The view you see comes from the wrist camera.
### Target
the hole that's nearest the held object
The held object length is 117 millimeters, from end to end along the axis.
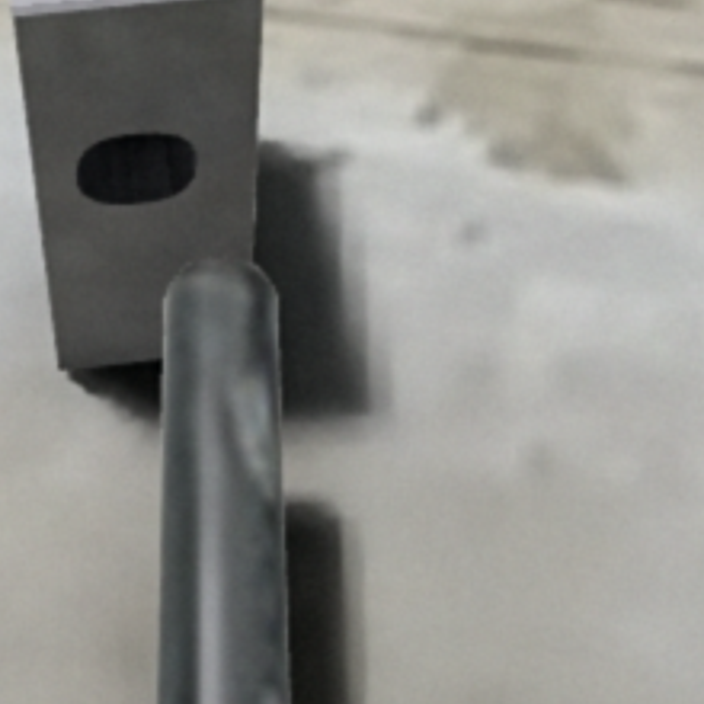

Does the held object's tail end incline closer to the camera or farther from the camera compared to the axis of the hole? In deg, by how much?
5° farther

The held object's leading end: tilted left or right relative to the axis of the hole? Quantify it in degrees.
8° right

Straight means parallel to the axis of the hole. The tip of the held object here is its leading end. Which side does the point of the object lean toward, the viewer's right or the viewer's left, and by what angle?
The viewer's right, 8°

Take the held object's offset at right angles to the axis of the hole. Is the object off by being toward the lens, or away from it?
Away from the lens, 2 mm.

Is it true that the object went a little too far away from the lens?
Yes

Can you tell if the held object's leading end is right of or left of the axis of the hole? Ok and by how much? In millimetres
6 mm right

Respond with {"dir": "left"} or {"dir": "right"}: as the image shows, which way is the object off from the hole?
{"dir": "right"}

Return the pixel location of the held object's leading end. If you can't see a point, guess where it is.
(220, 273)

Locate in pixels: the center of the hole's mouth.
(136, 169)

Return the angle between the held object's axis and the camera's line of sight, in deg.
65

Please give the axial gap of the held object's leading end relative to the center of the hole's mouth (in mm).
10

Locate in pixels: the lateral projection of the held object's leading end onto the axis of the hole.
(149, 271)

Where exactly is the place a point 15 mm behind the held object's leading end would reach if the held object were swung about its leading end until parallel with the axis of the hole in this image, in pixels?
(250, 459)

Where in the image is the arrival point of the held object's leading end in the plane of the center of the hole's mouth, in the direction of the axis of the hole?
(203, 172)
